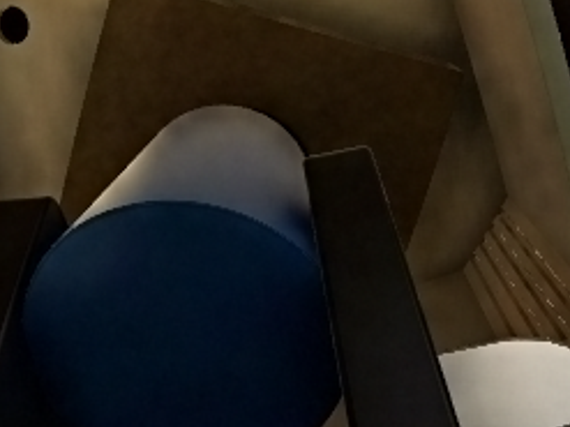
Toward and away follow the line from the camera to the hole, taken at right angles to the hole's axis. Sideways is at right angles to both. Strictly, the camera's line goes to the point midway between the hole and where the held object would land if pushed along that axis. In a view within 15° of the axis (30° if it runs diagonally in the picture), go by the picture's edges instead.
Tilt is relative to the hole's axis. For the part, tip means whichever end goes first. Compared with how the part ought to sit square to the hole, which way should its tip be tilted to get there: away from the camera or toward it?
Toward it

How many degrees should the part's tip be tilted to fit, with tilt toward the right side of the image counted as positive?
3°

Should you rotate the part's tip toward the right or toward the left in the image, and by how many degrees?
Toward the right, 3°

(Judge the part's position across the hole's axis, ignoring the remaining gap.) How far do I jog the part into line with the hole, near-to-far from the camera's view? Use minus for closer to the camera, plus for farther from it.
+6 mm

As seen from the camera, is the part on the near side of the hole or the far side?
near
